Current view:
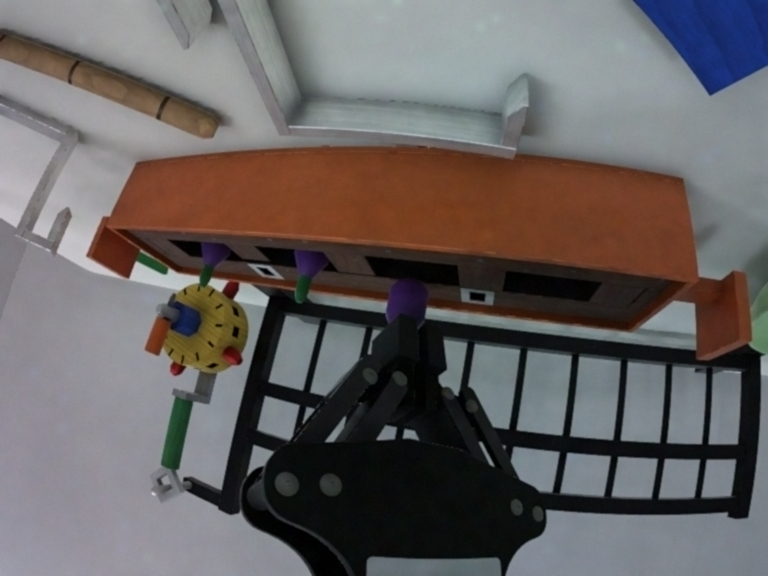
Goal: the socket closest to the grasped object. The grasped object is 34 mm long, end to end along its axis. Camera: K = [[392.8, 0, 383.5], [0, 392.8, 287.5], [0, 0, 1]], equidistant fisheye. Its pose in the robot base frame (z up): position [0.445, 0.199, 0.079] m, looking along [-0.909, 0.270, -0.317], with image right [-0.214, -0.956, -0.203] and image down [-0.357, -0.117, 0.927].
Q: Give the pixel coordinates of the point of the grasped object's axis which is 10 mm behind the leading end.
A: (406, 306)

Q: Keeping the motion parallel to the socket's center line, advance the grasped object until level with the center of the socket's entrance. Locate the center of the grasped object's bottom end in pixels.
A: (413, 274)

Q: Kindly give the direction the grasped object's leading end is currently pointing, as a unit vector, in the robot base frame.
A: [-0.12, 0.03, -0.99]

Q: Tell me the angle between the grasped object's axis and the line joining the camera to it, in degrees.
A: 62.9

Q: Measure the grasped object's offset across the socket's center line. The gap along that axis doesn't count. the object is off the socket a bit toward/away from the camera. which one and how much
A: away, 3.1 mm

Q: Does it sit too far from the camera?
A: Yes.

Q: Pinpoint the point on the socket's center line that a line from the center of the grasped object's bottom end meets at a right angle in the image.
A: (410, 281)

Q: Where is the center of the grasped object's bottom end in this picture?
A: (411, 284)

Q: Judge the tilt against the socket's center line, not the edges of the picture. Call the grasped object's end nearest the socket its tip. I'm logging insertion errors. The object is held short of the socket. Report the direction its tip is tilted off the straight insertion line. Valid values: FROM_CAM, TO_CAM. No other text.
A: FROM_CAM

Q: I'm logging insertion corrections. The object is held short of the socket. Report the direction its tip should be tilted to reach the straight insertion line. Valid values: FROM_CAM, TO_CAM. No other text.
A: TO_CAM

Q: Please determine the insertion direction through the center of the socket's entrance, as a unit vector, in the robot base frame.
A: [0.00, 0.00, -1.00]

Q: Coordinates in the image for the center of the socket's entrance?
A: (412, 271)

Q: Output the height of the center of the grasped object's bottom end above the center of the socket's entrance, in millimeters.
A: 3.9

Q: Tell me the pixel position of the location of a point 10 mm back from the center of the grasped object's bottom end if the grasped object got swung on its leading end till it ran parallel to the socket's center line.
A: (406, 308)

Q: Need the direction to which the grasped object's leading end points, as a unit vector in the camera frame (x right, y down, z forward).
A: [0.20, -0.88, 0.43]

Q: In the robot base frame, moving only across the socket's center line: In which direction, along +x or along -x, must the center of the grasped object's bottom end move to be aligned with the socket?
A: +x

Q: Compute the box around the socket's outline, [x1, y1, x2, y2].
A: [360, 255, 460, 287]

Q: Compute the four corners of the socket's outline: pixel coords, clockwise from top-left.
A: (360, 255), (458, 265), (460, 287), (374, 277)
